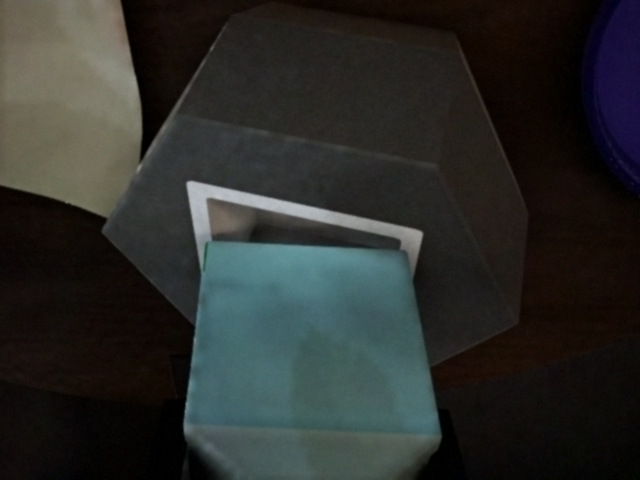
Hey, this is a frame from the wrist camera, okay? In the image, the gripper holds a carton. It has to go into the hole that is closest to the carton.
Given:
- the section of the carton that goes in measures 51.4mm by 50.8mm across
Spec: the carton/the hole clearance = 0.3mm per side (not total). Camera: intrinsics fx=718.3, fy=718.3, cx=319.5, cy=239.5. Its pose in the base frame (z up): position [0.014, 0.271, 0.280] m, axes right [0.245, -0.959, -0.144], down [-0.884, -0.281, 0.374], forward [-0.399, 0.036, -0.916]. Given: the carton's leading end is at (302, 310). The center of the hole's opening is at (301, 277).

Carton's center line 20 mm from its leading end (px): (302, 370)
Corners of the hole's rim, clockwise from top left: (205, 196), (402, 238), (382, 345), (221, 308)
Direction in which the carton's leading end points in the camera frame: [-0.03, -0.68, 0.73]
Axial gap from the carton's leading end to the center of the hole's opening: 10.4 mm
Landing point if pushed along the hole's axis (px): (311, 280)
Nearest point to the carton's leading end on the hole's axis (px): (291, 307)

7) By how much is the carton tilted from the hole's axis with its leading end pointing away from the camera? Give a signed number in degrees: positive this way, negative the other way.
11

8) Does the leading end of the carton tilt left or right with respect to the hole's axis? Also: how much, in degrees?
14° left

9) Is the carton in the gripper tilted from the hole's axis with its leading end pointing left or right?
Left

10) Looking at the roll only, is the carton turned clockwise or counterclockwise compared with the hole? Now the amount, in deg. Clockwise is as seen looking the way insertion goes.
1° clockwise

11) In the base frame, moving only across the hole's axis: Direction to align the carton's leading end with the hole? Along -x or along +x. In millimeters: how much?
0.1 mm -x

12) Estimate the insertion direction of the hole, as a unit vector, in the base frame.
[0.48, 0.00, -0.88]

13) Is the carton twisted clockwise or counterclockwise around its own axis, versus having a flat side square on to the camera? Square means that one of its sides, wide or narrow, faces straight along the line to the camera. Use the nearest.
Clockwise

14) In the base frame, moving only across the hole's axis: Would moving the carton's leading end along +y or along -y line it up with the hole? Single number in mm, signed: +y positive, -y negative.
3.1

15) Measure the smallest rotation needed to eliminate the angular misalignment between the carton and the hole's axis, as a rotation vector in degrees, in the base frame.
[-12, -10, -7]
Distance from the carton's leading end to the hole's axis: 3.1 mm
